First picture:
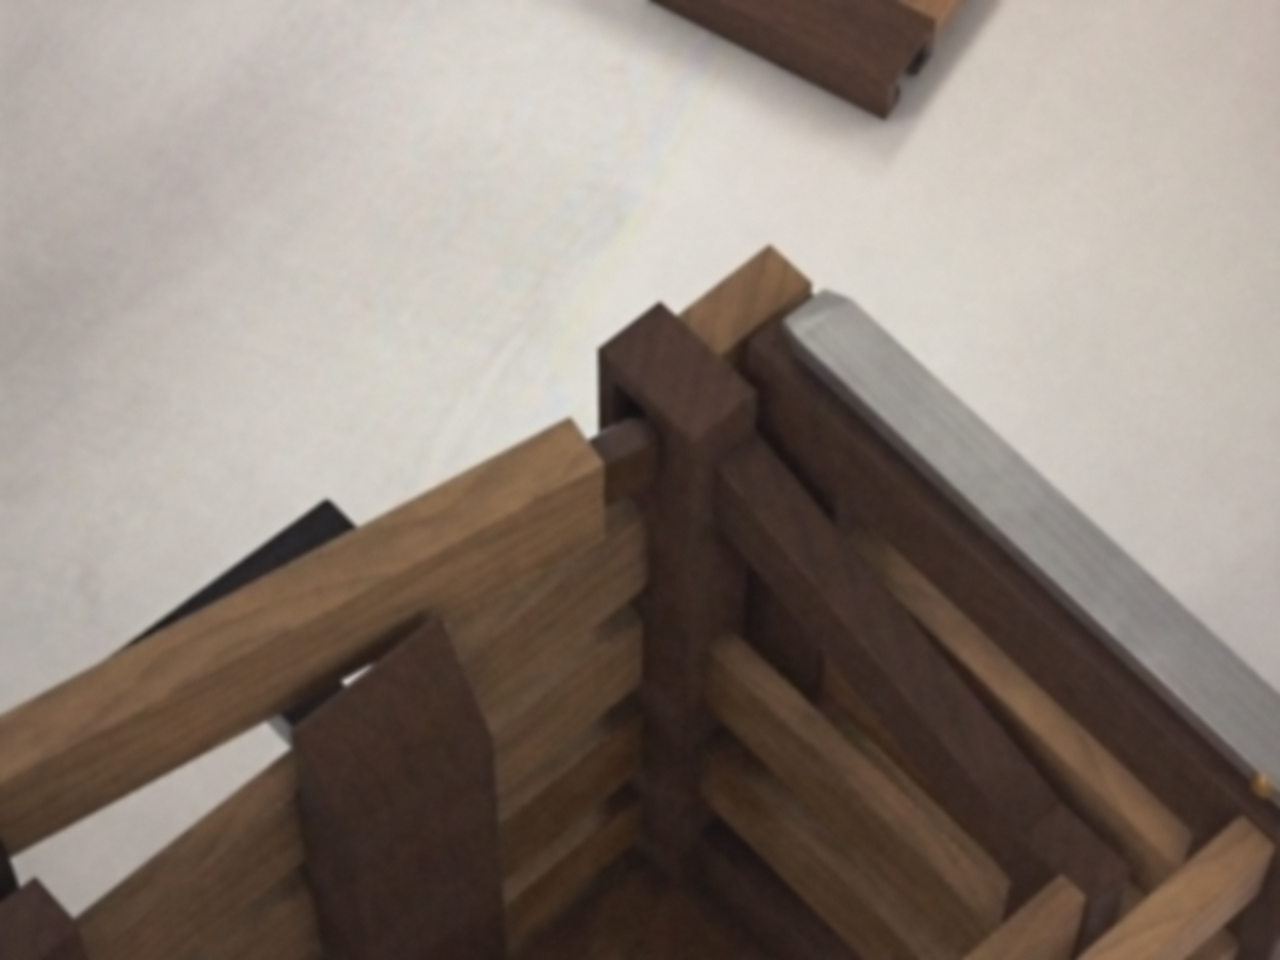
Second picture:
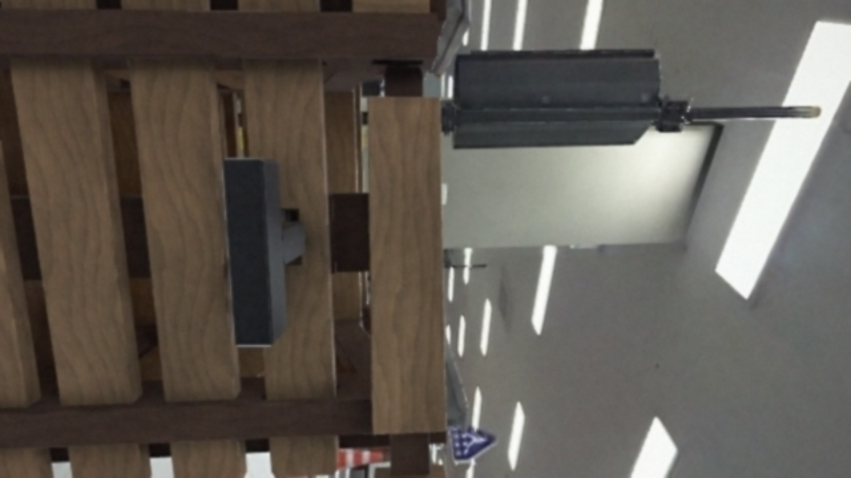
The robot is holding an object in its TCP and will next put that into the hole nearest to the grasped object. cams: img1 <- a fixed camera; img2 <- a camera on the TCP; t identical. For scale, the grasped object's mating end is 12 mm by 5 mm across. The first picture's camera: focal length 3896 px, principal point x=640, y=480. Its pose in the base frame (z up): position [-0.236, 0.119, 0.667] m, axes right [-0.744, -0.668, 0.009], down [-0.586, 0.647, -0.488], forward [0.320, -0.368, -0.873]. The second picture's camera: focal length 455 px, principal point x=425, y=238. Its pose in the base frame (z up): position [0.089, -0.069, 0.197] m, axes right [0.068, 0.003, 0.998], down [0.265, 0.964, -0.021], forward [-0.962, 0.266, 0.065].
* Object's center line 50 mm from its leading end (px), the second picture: x=405, y=228
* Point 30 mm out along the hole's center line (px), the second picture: x=398, y=163

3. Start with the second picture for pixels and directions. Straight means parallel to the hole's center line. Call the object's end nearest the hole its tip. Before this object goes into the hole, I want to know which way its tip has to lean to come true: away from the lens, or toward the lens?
Toward the lens

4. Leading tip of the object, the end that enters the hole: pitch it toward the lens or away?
Toward the lens

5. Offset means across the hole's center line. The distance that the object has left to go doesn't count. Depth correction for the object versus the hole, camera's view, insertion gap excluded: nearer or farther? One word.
nearer
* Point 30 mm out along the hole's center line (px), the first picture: x=466, y=551
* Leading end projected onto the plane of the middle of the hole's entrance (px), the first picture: x=655, y=441
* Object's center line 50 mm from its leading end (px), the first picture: x=334, y=612
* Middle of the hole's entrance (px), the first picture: x=629, y=424
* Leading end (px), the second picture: x=403, y=68
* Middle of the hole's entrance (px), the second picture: x=396, y=62

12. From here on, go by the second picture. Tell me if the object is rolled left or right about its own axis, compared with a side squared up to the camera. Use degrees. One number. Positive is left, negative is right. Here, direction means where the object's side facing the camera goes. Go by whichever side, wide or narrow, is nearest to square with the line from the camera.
-1
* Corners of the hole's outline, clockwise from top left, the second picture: x=371, y=60, x=421, y=60, x=420, y=64, x=372, y=64

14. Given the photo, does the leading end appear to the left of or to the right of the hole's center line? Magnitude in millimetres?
Right, 2.0 mm
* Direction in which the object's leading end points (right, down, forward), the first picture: [0.85, -0.45, 0.26]
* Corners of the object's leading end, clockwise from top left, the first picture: x=643, y=412, x=660, y=436, x=659, y=476, x=643, y=453
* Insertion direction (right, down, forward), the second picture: [-0.01, -0.99, -0.16]
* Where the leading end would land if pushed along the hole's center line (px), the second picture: x=403, y=66
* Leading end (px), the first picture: x=651, y=445
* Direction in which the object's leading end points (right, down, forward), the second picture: [-0.02, -1.00, 0.02]
